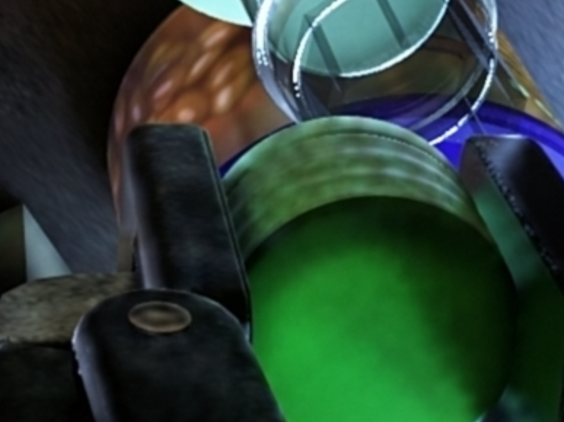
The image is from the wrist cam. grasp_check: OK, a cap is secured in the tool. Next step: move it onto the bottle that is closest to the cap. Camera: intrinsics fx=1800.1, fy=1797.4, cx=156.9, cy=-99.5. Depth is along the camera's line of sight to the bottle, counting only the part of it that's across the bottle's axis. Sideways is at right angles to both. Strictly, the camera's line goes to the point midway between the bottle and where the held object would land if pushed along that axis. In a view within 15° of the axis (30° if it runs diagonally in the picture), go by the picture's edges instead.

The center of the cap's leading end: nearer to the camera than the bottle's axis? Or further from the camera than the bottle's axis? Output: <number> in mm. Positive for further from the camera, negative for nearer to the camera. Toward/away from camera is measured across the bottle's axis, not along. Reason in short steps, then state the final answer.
Leading end at (338, 246), bottle at (421, 127)
Gap along the axis ≈ 8.3 mm
Pushed straight on, it lands at (319, 195)
Its miss has a component of 22.1 px further from the camera
Scale that way ≈ 8.63 px/mm
Offset = 22.1 / 8.63 = 2.6 mm
Answer: 2.6
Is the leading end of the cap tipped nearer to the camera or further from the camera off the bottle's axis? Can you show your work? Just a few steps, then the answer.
If it were straight, the cap would be seen about 38° from end-on
It's seen about 27° from end-on
Its tail end leans 38 - 27 = 11° nearer to the camera, so its leading end points further from the camera
Answer: further
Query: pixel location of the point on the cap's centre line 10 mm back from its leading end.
(355, 296)
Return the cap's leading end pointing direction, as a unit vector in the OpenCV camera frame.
[-0.05, -0.25, 0.97]
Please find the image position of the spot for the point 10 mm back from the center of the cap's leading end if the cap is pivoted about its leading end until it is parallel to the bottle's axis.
(364, 315)
